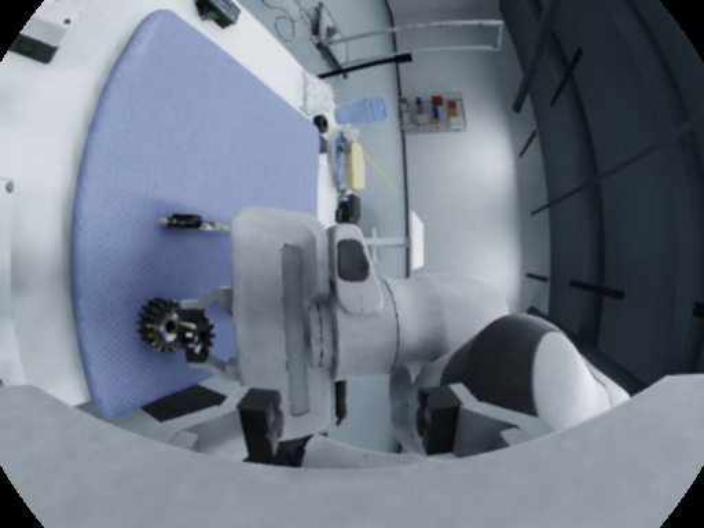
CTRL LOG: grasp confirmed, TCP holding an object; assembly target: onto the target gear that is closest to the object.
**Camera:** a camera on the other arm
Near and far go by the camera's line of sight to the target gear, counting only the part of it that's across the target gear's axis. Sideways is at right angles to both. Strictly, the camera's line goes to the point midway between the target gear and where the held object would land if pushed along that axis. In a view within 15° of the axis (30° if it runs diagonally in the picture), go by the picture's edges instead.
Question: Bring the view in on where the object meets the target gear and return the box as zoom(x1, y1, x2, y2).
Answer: zoom(90, 270, 230, 410)
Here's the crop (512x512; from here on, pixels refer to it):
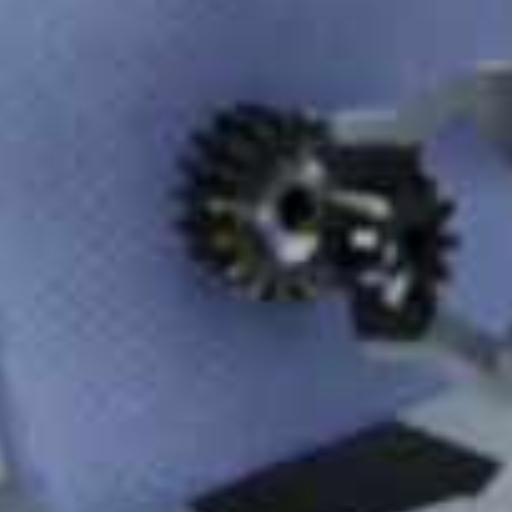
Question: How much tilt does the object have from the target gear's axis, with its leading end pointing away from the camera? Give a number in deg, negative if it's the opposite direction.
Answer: -3.6
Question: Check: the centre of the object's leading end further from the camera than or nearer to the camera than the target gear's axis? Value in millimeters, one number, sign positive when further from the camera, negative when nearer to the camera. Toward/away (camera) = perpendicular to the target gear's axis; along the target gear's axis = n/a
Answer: -1.7
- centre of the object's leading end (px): (345, 226)
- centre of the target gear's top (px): (299, 210)
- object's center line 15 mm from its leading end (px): (386, 235)
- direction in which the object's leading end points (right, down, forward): [-0.96, 0.01, 0.27]
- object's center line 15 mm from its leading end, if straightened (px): (383, 237)
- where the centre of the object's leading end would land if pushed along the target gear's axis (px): (293, 212)
